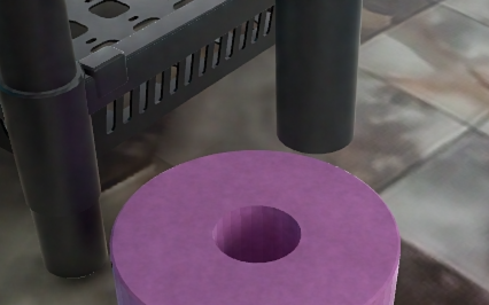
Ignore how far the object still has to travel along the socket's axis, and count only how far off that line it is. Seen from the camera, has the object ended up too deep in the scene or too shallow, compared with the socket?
Too shallow

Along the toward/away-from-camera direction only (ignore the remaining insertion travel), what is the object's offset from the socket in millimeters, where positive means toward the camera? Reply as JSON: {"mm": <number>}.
{"mm": 4}

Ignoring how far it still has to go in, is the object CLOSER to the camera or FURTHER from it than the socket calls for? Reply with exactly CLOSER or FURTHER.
CLOSER

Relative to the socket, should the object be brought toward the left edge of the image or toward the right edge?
It should be brought toward the left edge.

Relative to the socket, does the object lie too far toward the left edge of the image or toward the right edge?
It lies too far toward the right edge.
